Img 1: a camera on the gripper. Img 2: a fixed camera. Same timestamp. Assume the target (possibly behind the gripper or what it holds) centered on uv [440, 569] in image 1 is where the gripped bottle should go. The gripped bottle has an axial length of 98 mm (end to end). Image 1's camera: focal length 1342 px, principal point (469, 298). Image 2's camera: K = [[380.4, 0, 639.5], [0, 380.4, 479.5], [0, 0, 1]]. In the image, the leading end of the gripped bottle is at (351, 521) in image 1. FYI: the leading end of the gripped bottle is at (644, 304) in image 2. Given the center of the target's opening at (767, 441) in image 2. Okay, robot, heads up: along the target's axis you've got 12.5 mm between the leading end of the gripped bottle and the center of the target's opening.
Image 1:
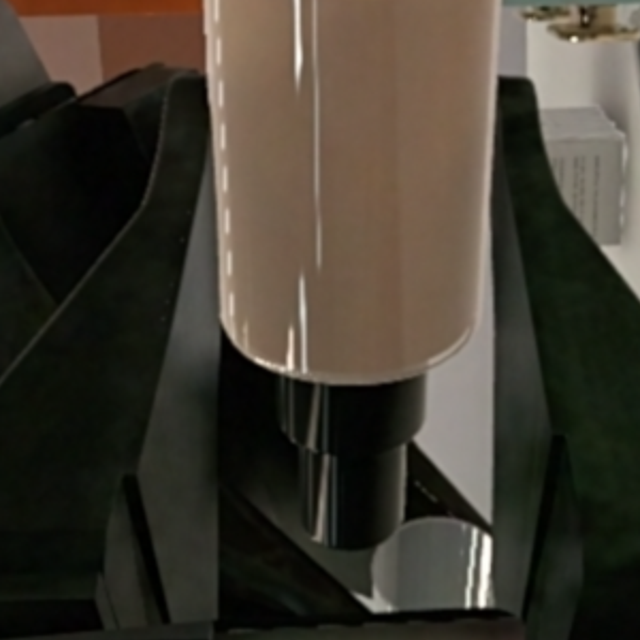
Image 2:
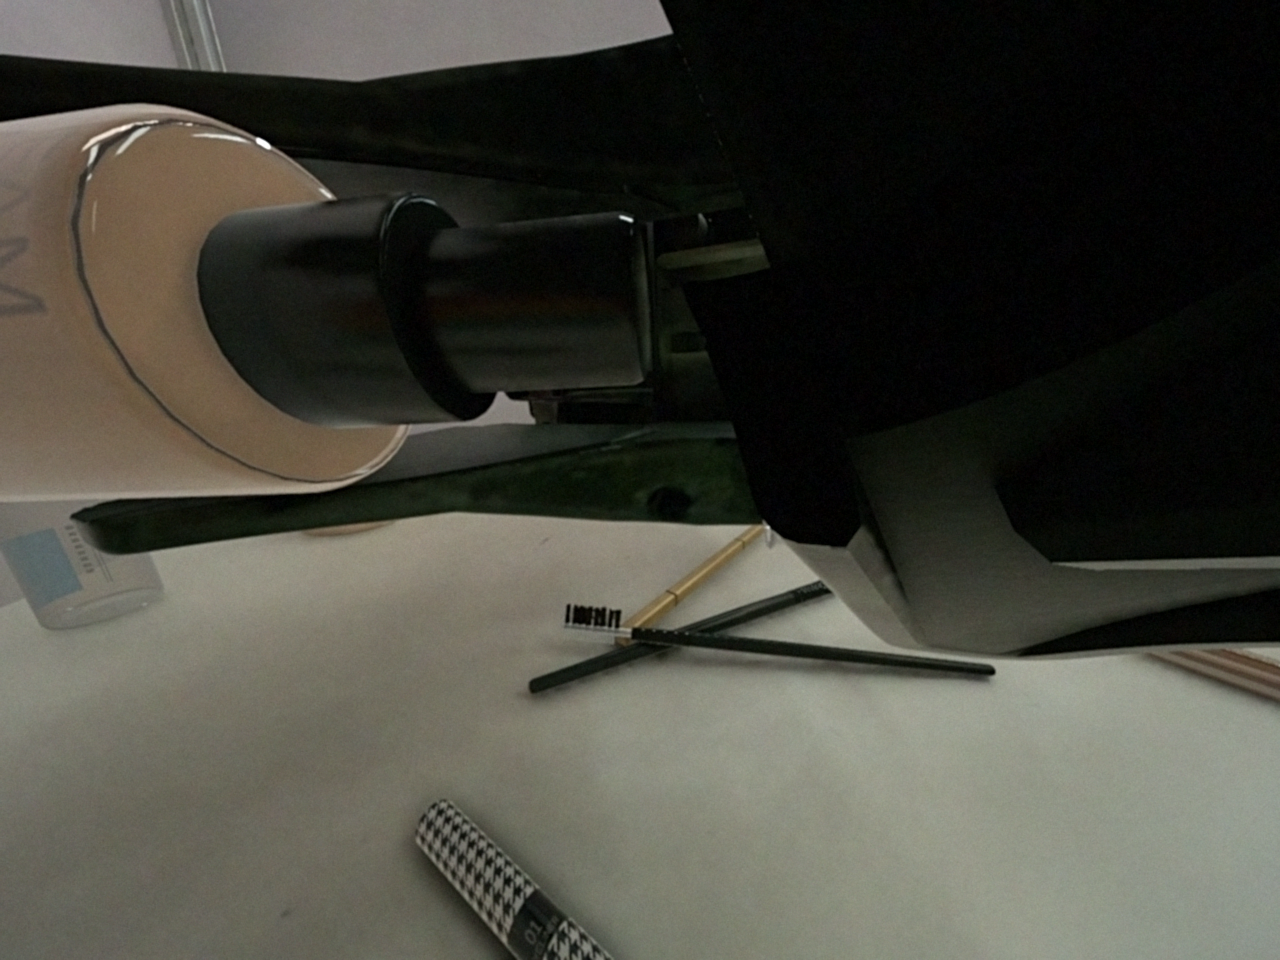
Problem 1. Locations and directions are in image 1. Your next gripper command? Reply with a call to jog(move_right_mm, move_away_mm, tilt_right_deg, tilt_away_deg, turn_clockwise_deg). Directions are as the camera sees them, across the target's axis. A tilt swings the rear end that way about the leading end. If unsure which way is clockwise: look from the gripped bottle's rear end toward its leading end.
jog(14.8, 1.8, 2, -9, 0)
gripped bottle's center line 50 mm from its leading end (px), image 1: (352, 241)
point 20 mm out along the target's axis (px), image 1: (448, 486)
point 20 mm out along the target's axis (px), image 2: (592, 446)
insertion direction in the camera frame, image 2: [0.97, 0.00, -0.26]
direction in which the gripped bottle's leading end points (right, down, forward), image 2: [0.99, -0.03, -0.10]
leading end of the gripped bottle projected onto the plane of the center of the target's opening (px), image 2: (770, 288)
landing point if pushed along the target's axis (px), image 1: (349, 572)
